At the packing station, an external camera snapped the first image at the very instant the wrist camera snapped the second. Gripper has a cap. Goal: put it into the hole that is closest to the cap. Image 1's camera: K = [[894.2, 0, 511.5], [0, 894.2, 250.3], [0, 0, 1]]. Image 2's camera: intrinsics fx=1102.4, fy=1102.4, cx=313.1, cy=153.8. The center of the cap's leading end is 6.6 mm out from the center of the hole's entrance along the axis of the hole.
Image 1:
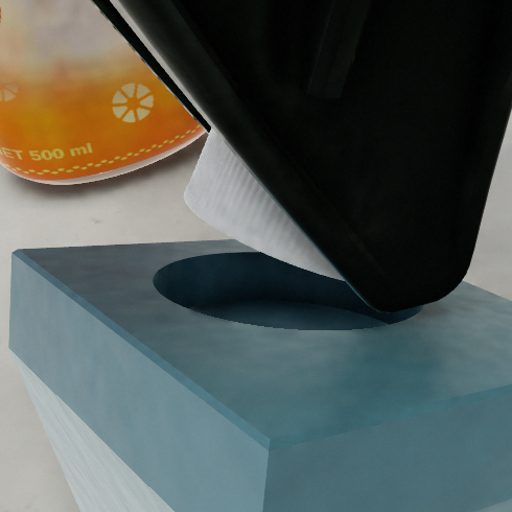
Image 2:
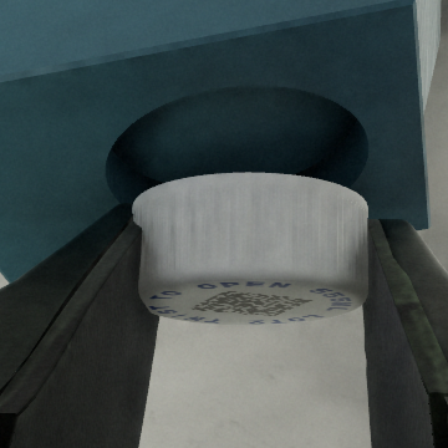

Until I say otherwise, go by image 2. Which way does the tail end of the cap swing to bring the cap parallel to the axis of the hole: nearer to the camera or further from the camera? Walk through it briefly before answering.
If it were straight, the cap would be seen about 59° from end-on
It's seen about 73° from end-on
Its tail end leans 73 - 59 = 14° further from the camera, so its leading end points nearer to the camera
=> nearer
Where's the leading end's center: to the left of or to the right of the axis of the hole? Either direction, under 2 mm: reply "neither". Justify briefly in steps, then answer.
Leading end at [250, 209], hole at [239, 166]
Gap along the axis ≈ 6.6 mm
Pushed straight in, it lands at [245, 166]
Its miss has a component of 6.4 px to the right
Scale that way ≈ 7.58 px/mm
Offset = 6.4 / 7.58 = 0.8 mm
=> neither
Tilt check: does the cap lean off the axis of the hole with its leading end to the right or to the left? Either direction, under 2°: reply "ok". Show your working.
Leading end at [250, 209]
10 mm back along its center line: [250, 285]
If it were straight, that would be at [259, 277]
The difference has a component of 10.1 px to the left
At about 8.01 px/mm, that's 10.1 / 8.01 = 1.3 mm
Its tail end leans asin(1.3 / 10) = 7° that way, so its leading end points to the right
=> right
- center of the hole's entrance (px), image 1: [293, 286]
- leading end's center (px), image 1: [298, 236]
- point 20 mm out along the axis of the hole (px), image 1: [309, 136]
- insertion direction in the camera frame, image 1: [-0.15, 0.97, 0.21]
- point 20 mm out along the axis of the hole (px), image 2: [255, 302]
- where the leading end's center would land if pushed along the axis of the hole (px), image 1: [293, 284]
